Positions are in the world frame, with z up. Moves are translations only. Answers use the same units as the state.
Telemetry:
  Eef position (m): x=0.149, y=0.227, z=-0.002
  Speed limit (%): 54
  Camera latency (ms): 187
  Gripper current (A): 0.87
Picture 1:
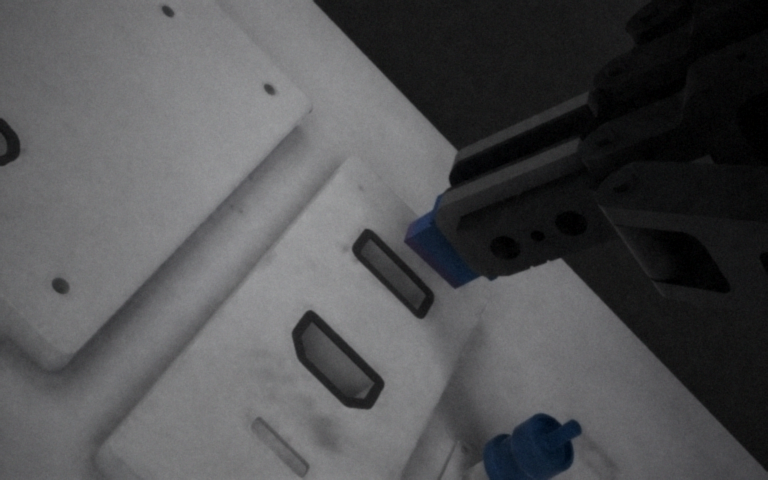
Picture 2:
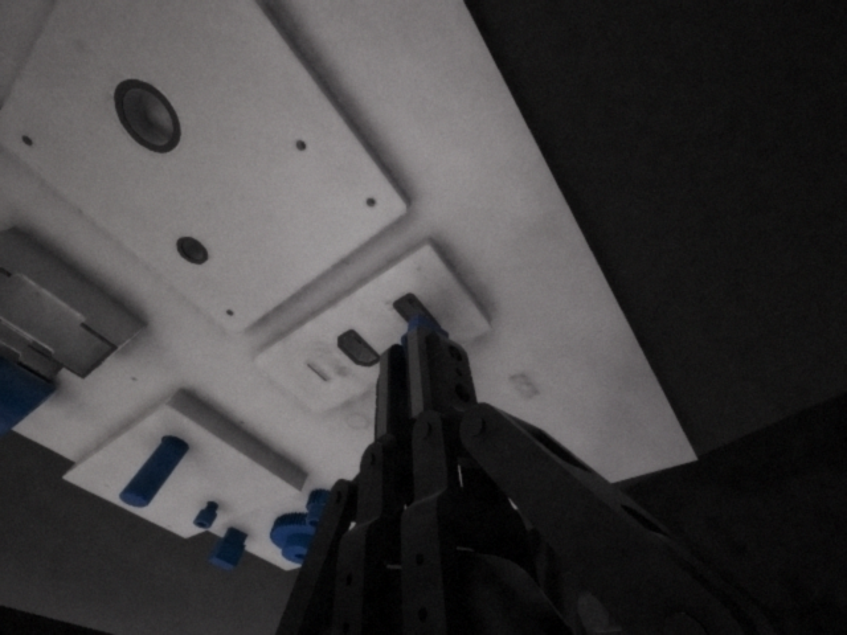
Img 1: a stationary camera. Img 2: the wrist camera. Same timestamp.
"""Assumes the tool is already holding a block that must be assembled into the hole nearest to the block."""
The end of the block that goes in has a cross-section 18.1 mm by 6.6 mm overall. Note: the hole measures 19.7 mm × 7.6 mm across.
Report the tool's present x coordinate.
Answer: 0.149 m

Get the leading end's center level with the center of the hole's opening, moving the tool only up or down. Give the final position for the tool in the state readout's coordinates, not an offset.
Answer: x=0.149, y=0.227, z=-0.010

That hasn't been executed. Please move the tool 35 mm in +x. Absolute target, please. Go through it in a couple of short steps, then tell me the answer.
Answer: Now at x=0.149, y=0.227, z=-0.002
Move by x=0.035, y=0.000, z=0.000
x: 0.149 + 0.035 = 0.184
y: 0.227 + 0.000 = 0.227
z: -0.002 + 0.000 = -0.002
Answer: x=0.184, y=0.227, z=-0.002
